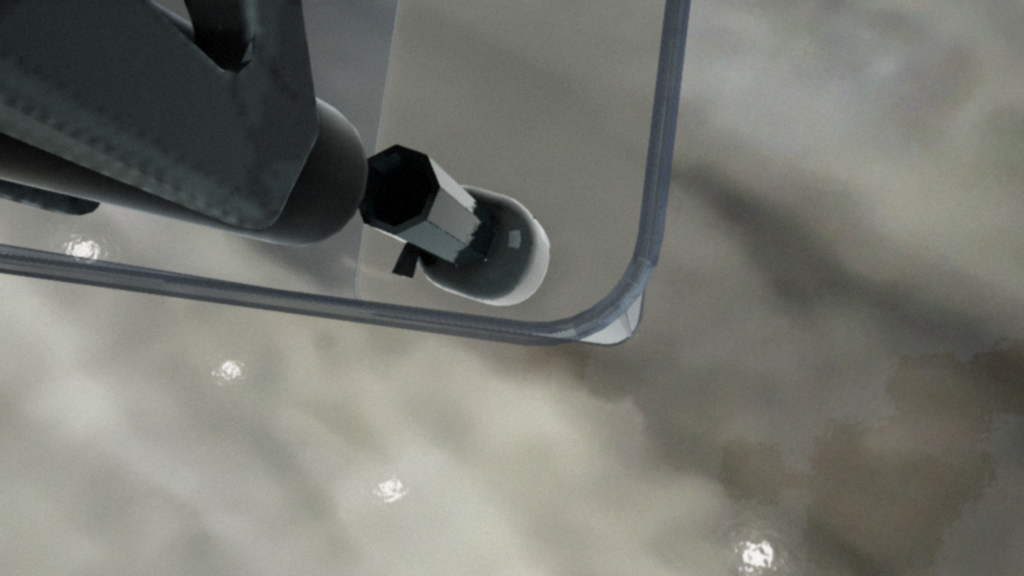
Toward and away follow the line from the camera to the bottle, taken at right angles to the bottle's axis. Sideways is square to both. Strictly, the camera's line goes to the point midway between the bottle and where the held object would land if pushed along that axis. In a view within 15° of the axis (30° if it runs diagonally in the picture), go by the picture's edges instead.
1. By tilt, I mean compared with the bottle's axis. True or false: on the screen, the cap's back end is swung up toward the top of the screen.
False
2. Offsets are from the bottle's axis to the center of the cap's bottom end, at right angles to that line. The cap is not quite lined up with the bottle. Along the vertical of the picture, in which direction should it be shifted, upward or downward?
Upward
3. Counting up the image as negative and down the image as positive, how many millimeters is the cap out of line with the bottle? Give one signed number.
+5.4 mm
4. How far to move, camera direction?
3.6 mm toward the camera.
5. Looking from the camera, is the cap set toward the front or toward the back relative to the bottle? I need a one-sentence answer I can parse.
It is set toward the back.
